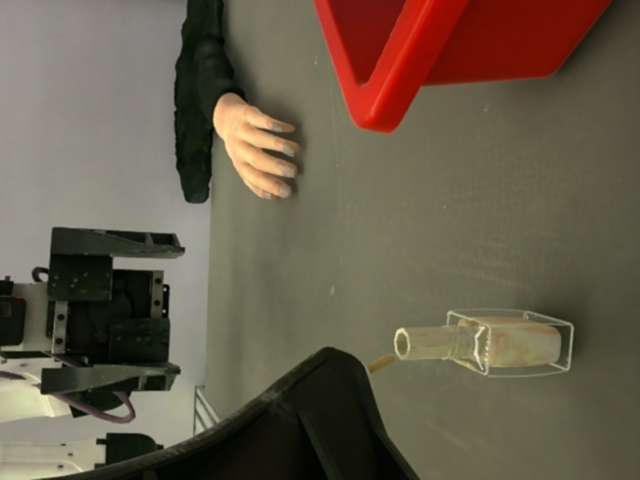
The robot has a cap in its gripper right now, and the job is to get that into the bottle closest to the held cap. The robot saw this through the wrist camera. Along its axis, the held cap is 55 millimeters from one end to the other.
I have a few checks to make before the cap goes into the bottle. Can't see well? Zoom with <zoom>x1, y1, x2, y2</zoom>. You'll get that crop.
<zoom>340, 310, 440, 410</zoom>
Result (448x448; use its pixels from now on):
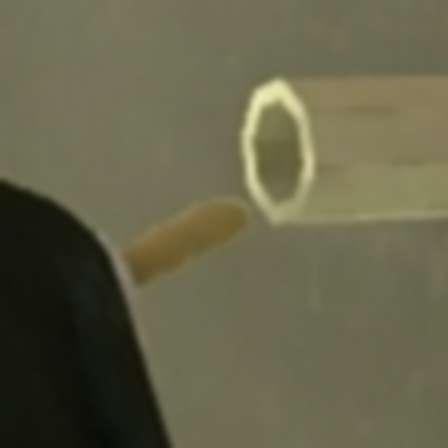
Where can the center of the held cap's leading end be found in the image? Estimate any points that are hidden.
x=237, y=210
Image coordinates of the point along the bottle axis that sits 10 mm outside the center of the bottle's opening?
x=161, y=155
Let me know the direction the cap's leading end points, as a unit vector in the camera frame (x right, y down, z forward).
[0.58, -0.09, 0.81]
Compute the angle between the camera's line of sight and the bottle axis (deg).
61°
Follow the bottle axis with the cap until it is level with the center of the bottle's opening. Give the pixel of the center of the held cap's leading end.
x=266, y=209
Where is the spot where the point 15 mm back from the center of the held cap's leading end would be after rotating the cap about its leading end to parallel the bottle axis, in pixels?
x=60, y=218
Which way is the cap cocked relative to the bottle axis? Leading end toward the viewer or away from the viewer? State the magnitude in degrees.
Away, 32°
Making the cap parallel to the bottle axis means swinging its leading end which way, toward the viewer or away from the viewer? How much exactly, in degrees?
Toward, 32°
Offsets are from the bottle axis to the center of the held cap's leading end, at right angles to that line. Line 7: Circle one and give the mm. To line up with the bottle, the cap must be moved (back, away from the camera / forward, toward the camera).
Forward, toward the camera, 2.5 mm
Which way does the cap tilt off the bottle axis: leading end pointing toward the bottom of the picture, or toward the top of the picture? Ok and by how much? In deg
Up, 13°
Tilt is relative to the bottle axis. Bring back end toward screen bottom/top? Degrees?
Toward screen top, 13°
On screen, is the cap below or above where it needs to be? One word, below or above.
below
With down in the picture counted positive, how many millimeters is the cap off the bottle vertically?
4.3 mm
